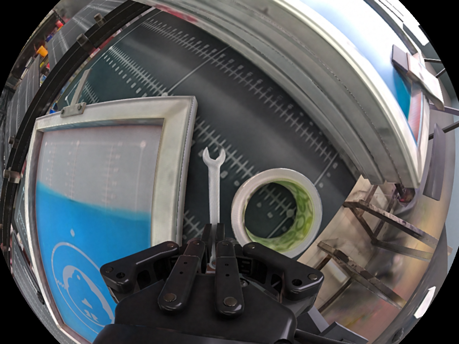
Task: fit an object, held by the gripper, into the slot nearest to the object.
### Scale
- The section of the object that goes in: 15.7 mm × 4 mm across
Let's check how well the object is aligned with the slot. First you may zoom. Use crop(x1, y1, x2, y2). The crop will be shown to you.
crop(180, 220, 280, 320)
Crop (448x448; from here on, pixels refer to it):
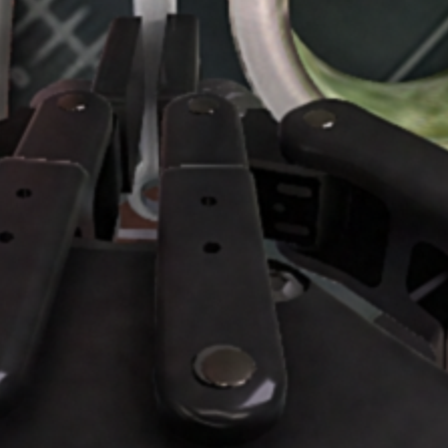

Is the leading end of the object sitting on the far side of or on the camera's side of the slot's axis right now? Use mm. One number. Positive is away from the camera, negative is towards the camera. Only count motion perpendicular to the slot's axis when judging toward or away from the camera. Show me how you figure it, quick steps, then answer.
Leading end at (160, 216), slot at (144, 234)
Gap along the axis ≈ 10.8 mm
Pushed straight in, it lands at (162, 253)
Its miss has a component of 19.3 px towards the camera
Scale that way ≈ 1.82 px/mm
Offset = 19.3 / 1.82 = 10.6 mm
=> -10.6

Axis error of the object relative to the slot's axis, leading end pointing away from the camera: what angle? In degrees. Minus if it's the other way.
10

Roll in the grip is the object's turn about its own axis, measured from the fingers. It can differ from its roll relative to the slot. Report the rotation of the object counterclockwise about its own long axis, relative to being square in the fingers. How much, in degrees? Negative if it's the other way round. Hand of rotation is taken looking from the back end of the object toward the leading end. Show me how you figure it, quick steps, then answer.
Across its leading end, its midline runs from (142, 216) to (179, 216)
Square in the fingers, that would run from (142, 215) to (179, 216)
So it's rolled about 2° counterclockwise
=> 2

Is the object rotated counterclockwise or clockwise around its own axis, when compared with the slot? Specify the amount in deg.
3° counterclockwise

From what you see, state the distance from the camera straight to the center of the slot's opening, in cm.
20.6 cm

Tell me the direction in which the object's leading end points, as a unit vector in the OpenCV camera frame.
[0.00, 1.00, 0.07]

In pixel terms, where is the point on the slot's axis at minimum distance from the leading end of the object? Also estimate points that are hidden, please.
(143, 198)
